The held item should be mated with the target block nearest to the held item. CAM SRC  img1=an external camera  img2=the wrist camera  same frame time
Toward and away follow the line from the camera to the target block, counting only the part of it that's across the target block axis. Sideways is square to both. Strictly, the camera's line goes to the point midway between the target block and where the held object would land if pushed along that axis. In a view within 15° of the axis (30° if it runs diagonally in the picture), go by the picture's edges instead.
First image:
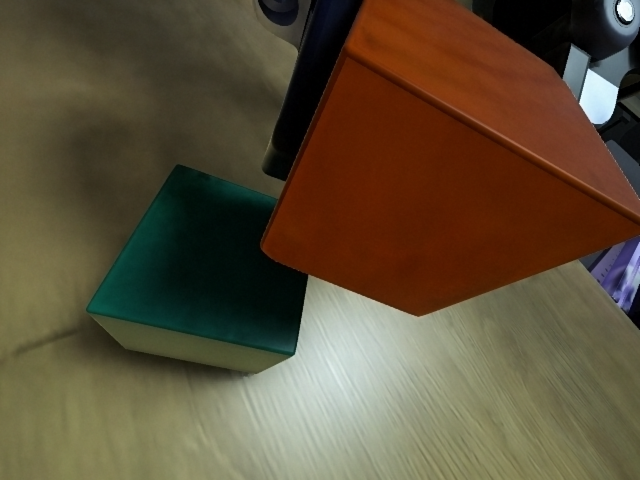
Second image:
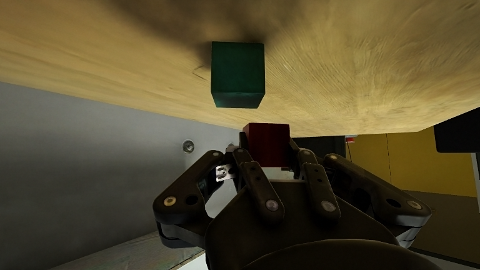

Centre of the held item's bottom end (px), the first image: [355, 219]
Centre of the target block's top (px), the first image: [230, 249]
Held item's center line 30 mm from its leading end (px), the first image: [442, 121]
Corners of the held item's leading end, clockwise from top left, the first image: [304, 139], [420, 196], [418, 318], [255, 254]
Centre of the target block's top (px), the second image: [237, 102]
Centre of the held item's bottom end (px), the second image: [263, 126]
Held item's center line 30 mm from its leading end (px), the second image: [263, 155]
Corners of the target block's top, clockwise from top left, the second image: [210, 92], [265, 94], [257, 108], [216, 108]
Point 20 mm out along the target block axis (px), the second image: [237, 120]
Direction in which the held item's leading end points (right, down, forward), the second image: [0.01, -0.99, 0.10]
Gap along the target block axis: 26.0 mm
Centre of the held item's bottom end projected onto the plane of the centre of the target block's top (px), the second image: [263, 101]
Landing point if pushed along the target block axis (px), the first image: [317, 262]
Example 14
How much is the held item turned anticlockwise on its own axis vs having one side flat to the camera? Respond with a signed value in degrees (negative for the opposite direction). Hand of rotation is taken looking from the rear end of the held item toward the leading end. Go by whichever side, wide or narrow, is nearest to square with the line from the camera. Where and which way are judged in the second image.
-16
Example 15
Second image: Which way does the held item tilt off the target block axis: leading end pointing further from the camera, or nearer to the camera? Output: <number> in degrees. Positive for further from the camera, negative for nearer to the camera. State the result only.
-1
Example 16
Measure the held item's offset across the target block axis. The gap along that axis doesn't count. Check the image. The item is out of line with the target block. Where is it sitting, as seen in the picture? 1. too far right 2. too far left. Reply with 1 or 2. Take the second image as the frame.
1
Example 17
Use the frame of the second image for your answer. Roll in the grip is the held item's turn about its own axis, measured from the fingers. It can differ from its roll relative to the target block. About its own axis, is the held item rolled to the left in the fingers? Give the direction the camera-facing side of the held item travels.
No
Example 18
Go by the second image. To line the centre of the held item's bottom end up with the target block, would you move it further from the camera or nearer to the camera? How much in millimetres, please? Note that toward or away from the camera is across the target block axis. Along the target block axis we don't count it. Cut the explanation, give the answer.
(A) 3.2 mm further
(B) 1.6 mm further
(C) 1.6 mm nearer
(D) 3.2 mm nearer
B
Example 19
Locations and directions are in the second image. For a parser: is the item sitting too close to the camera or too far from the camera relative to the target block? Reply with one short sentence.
It is too close to the camera.
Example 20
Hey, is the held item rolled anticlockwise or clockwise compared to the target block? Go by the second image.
Clockwise
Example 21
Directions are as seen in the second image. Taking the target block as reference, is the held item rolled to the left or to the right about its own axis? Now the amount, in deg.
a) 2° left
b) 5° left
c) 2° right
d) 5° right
d
